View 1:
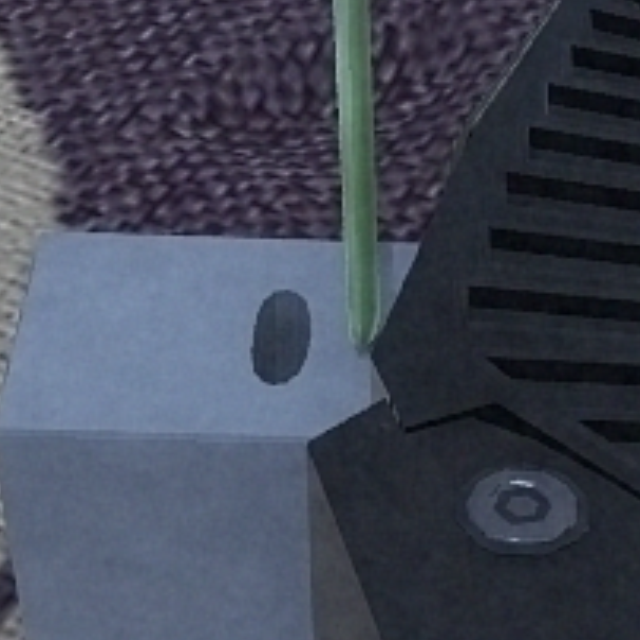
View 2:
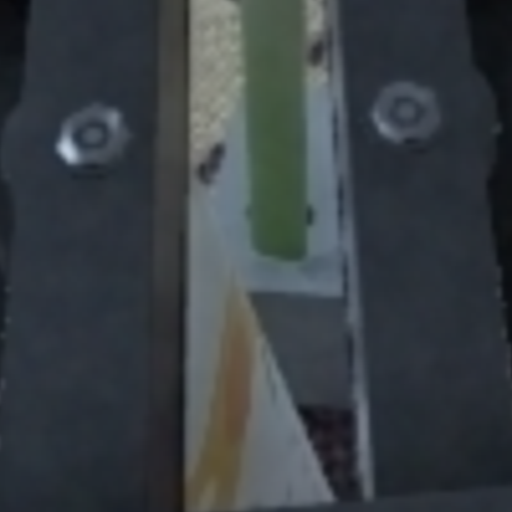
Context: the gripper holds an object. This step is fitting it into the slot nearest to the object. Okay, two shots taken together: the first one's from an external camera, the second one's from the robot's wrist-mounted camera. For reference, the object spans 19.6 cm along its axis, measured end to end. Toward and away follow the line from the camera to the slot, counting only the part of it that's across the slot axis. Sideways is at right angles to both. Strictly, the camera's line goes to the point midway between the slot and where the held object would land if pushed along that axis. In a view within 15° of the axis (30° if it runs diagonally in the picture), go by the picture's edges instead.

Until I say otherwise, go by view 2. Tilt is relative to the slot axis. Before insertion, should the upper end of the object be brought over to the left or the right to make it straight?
left

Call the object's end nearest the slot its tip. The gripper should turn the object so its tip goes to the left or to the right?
So the tip goes to the right.

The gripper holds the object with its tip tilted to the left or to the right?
The tip is tilted to the left.

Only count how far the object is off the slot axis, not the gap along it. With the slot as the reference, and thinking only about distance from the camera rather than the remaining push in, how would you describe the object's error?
Closer to the camera than the target
